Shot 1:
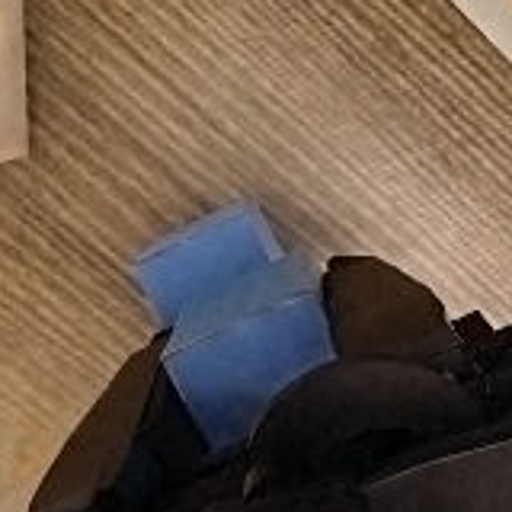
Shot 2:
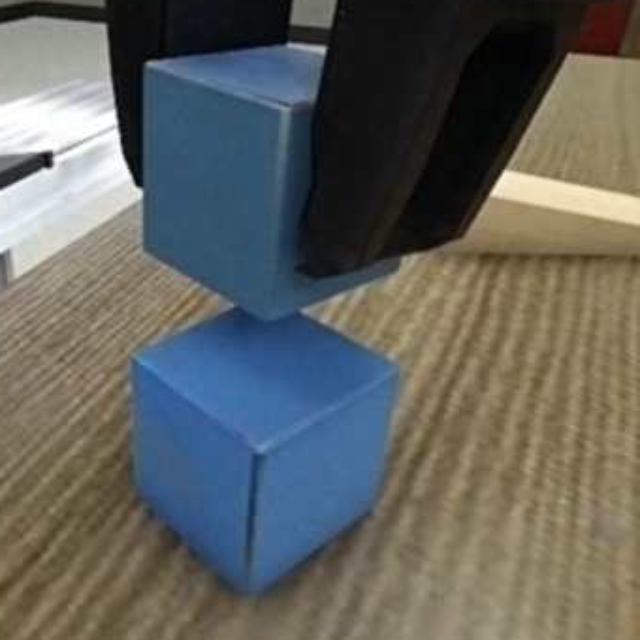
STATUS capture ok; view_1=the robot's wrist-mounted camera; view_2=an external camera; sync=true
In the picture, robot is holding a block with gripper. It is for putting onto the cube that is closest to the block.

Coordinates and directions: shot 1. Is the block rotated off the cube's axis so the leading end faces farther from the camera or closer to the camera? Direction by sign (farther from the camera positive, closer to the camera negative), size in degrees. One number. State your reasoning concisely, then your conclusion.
If it were straight, the block would be seen about 20° from end-on
It's seen about 22° from end-on
Its back end leans 22 - 20 = 2° farther from the camera, so its leading end points closer to the camera
Final answer: -2
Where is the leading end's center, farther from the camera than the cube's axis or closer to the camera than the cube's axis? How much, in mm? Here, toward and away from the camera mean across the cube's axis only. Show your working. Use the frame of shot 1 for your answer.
Shot 1: leading end at (275, 332), cube at (219, 297)
Shot 2: leading end at (269, 261), cube at (262, 358)
Let g be the gap along the axis, d the offset away from shot 1's camera, and s the offset to the right in shot 1
s ≈ 13.9 mm
In shot 1 it looks 2.6 mm out along the axis: 0.31 g + 0.94 d - 0.14 s = 2.6
In shot 2 it looks 15.5 mm out along the axis: 0.83 g + 0.08 d + 0.55 s = 15.5
Solving: g = 9.3 mm, d = 1.8 mm
Final answer: Farther, 1.8 mm
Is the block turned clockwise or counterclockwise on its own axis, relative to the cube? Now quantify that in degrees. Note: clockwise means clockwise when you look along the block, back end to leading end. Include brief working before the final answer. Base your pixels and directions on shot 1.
Across its leading end, its midline runs from (214, 359) to (338, 303)
Matched to the cube, that would run from (214, 360) to (337, 303)
So it's rolled about 0°
Final answer: 0°
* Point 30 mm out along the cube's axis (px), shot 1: (200, 345)
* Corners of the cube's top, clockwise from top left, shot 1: (127, 266), (246, 209), (306, 328), (193, 379)
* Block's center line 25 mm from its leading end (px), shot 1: (272, 383)
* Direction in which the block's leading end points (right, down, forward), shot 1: [-0.04, -0.31, 0.95]
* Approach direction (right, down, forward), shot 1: [-0.03, -0.28, 0.96]
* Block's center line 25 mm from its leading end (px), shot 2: (285, 102)
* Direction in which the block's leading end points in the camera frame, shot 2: [-0.04, 0.86, 0.50]
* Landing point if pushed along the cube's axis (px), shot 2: (265, 311)
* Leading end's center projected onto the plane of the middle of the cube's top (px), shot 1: (276, 318)
